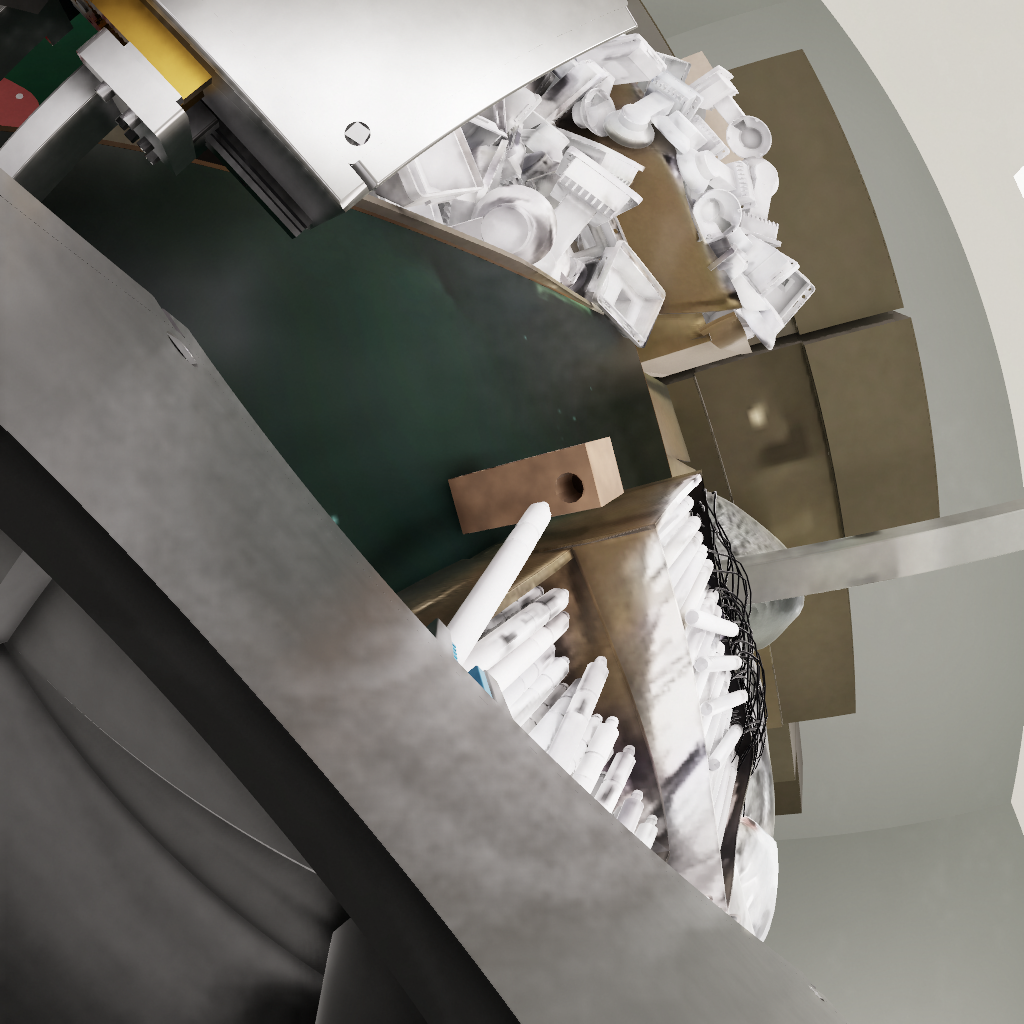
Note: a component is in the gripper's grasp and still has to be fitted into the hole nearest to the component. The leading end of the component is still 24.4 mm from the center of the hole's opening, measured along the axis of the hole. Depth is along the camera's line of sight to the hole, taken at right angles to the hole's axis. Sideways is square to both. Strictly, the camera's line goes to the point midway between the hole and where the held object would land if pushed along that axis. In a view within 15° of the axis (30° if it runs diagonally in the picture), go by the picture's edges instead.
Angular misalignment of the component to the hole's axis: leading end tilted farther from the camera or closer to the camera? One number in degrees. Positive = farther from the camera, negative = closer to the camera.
1

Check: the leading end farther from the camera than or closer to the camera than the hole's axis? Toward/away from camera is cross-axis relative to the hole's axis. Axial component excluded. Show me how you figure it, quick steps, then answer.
Leading end at [543, 506], hole at [568, 487]
Gap along the axis ≈ 24.4 mm
Pushed straight in, it lands at [563, 497]
Its miss has a component of 8.9 px farther from the camera
Scale that way ≈ 1.78 px/mm
Offset = 8.9 / 1.78 = 5.0 mm
Final answer: farther

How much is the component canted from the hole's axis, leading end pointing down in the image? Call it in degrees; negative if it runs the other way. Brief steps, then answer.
Leading end at [543, 506]
50 mm back along its center line: [509, 560]
If it were straight, that would be at [490, 532]
The difference has a component of 33.3 px down in the image
At about 2.56 px/mm, that's 33.3 / 2.56 = 13.0 mm
Its tail end leans asin(13.0 / 50) = 15° that way, so its leading end points up in the image
Final answer: -15

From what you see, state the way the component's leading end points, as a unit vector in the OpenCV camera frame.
[0.32, -0.43, 0.85]

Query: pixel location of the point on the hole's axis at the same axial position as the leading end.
[549, 496]
